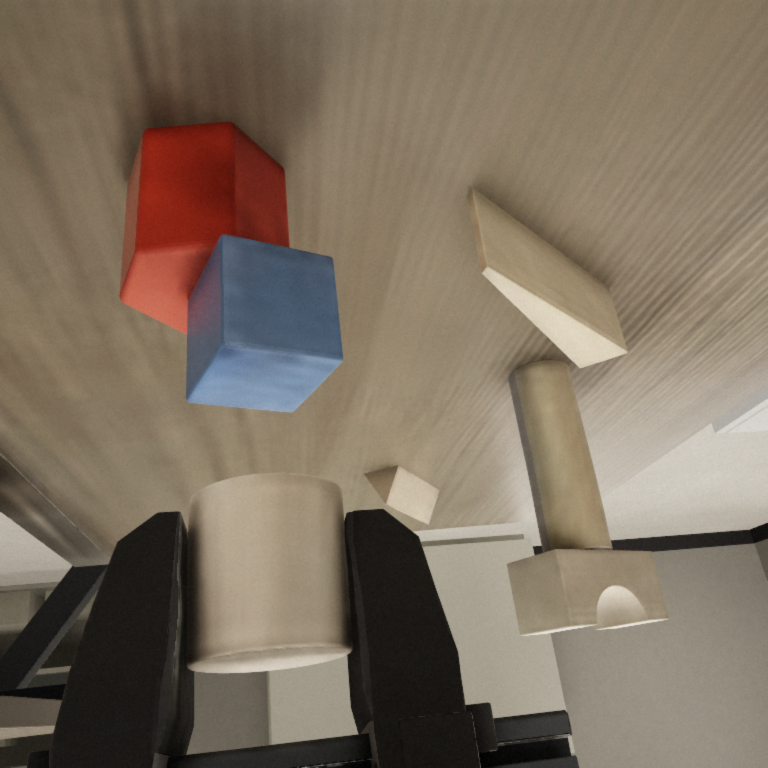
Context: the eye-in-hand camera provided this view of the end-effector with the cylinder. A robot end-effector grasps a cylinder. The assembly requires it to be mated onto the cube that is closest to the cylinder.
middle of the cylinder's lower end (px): (267, 500)
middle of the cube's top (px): (262, 383)
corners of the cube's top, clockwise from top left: (222, 343), (345, 361), (294, 415), (184, 403)
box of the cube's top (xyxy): [184, 343, 345, 415]
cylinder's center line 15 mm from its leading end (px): (270, 577)
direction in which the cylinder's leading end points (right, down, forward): [-0.11, -0.88, 0.47]
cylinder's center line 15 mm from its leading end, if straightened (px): (270, 578)
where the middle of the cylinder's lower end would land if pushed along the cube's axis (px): (262, 356)

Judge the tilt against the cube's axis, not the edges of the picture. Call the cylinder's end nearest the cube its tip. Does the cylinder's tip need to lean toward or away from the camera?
It needs to lean toward the camera.

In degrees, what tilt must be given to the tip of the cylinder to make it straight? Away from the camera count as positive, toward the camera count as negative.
-3°

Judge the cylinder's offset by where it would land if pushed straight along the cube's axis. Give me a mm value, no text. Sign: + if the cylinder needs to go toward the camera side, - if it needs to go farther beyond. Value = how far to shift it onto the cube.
-13.0
